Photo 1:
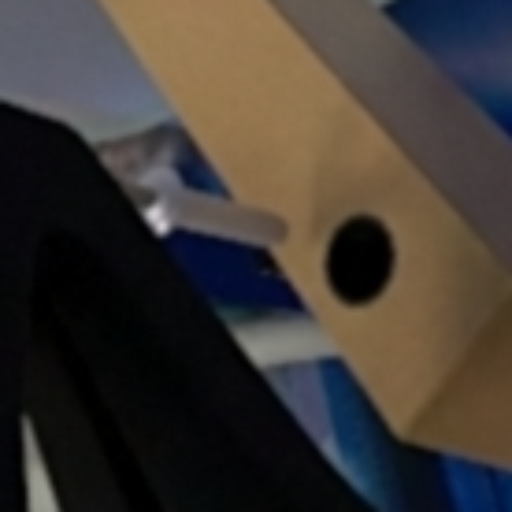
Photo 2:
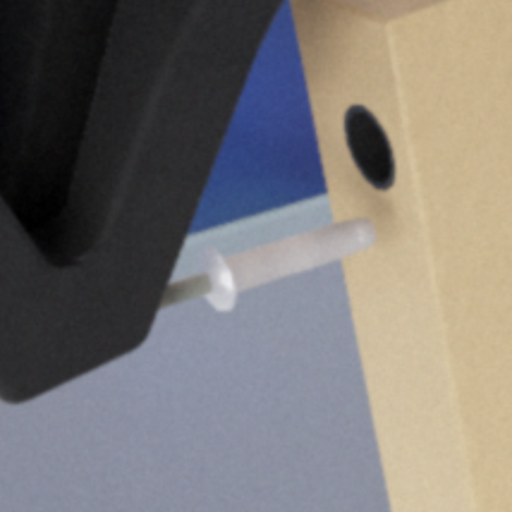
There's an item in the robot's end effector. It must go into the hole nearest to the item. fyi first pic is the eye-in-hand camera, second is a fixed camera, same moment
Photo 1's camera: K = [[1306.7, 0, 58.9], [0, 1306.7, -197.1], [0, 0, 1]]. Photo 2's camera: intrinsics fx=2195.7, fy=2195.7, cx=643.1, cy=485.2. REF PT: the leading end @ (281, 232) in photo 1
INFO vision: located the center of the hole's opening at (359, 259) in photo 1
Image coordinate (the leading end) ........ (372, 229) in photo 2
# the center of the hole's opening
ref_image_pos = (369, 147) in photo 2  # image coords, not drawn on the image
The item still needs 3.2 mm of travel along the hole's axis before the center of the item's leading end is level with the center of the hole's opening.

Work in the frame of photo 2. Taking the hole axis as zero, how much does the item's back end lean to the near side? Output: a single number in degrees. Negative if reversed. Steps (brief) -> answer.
If it were straight, the item would be seen about 64° from end-on
It's seen about 60° from end-on
Its back end leans 64 - 60 = 4° to the near side, so its leading end points to the far side
Answer: 4
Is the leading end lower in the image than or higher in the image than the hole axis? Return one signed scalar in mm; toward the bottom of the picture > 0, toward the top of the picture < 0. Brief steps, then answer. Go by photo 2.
Leading end at (372, 229), hole at (369, 147)
Gap along the axis ≈ 3.2 mm
Pushed straight in, it lands at (400, 218)
Its miss has a component of 76.9 px toward the bottom of the picture
Scale that way ≈ 10.43 px/mm
Offset = 76.9 / 10.43 = 7.4 mm
Answer: 7.4
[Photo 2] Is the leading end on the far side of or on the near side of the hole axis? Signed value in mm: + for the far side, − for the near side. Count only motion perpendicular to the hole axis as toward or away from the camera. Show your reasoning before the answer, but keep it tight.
Photo 2: leading end at (372, 229), hole at (369, 147)
Photo 1: leading end at (281, 232), hole at (359, 259)
Let g be the gap along the axis, d the offset away from photo 2's camera, and s the offset downward in photo 2
s ≈ 7.4 mm
In photo 2 it looks 2.7 mm out along the axis: 0.89 g + 0.45 d - 0.01 s = 2.7
In photo 1 it looks 0.1 mm across the axis (down is positive): -1.0 d - 0.01 s = 0.1
Solving: g = 3.2 mm, d = -0.2 mm
Answer: -0.2
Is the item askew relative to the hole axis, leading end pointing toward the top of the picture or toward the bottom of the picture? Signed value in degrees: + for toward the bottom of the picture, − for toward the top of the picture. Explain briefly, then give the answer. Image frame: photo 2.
Leading end at (372, 229)
20 mm back along its center line: (192, 286)
If it were straight, that would be at (192, 305)
The difference has a component of 17.3 px toward the top of the picture
At about 11.0 px/mm, that's 17.3 / 11.0 = 1.6 mm
Its back end leans asin(1.6 / 20) = 5° that way, so its leading end points toward the bottom of the picture
Answer: 5
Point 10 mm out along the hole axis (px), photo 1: (287, 232)
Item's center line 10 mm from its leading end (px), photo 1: (213, 214)
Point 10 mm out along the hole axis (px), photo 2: (281, 182)
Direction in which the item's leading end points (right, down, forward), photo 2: [0.76, -0.33, 0.56]
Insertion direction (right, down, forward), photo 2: [0.77, -0.41, 0.49]
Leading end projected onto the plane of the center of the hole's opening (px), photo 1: (303, 240)
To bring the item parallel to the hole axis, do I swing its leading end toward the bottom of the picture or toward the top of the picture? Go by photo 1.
Down
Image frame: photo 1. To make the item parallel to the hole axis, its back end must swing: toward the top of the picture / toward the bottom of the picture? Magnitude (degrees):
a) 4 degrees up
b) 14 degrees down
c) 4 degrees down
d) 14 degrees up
a
